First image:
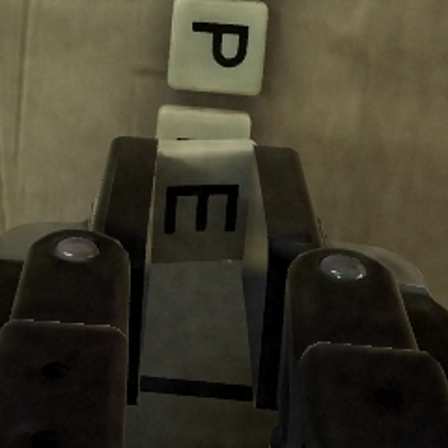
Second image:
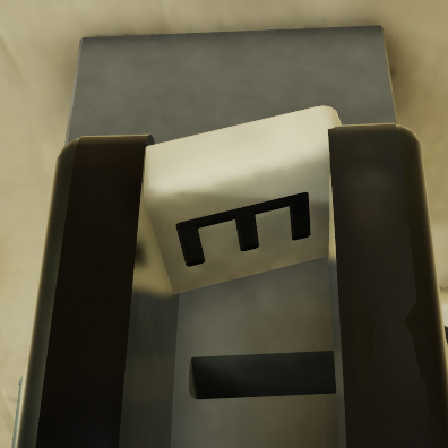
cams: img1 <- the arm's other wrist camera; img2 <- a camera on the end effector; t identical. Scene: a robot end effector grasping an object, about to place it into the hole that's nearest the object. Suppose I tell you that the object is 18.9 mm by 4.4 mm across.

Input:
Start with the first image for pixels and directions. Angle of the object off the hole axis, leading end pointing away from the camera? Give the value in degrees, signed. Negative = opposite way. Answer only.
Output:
9
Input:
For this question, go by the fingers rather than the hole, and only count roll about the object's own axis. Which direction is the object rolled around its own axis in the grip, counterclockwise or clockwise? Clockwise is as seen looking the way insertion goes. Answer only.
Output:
counterclockwise
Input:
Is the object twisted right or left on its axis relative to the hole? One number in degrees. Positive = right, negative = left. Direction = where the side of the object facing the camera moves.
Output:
12
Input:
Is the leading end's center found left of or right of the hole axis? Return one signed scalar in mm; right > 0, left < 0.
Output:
-3
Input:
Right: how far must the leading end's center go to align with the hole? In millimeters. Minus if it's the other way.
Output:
3
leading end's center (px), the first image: [192, 257]
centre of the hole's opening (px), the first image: [198, 388]
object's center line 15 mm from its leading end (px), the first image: [198, 169]
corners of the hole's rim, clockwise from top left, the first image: [136, 375], [259, 386], [262, 402], [135, 390]
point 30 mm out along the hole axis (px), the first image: [214, 205]
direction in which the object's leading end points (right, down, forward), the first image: [-0.05, 0.96, 0.29]
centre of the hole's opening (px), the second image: [280, 374]
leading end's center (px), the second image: [244, 258]
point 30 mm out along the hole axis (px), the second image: [271, 199]
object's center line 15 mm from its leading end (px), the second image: [232, 175]
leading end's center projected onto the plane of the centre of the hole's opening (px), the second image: [254, 374]
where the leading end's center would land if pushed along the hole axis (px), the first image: [180, 386]
